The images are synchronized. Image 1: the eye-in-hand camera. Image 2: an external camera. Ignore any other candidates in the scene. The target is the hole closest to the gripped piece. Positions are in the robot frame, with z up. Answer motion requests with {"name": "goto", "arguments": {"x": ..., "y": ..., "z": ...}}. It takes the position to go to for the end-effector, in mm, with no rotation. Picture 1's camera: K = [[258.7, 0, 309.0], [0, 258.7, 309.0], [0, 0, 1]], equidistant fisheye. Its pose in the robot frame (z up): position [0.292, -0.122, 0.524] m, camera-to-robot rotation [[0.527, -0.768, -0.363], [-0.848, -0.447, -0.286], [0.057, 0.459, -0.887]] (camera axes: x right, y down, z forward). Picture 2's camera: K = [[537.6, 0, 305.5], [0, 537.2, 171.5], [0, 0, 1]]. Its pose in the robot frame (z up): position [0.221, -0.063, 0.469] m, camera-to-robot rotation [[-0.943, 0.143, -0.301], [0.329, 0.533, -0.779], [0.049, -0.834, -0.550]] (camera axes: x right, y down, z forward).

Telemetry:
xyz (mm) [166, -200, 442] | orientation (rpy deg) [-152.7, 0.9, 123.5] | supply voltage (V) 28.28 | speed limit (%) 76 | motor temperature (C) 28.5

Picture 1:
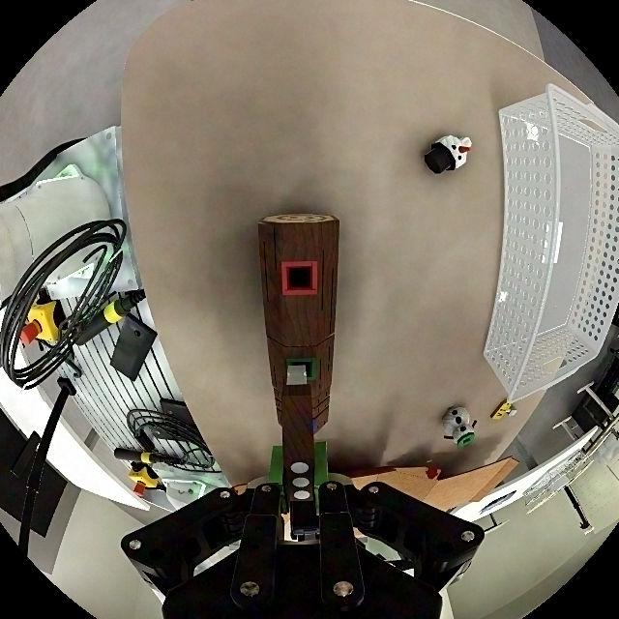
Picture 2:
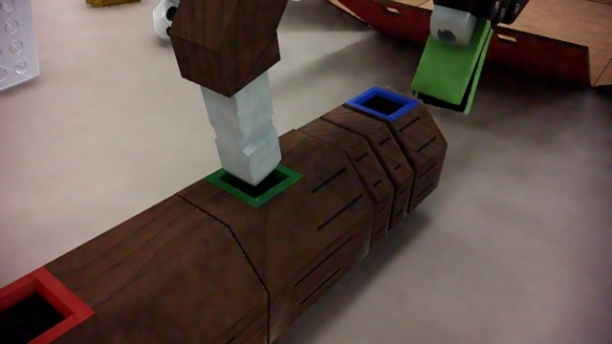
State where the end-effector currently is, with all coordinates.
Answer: [166, -200, 442]

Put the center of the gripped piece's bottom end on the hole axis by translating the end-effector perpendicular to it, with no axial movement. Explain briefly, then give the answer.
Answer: Now at [166, -200, 442]
Move by [-1, -5, 0]
x: 166 - 1 = 165
y: -200 - 5 = -205
z: 442 + 0 = 442
Answer: {"name": "goto", "arguments": {"x": 165, "y": -205, "z": 442}}

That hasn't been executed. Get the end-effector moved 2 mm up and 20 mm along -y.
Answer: {"name": "goto", "arguments": {"x": 166, "y": -220, "z": 444}}

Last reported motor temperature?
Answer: 28.5 C
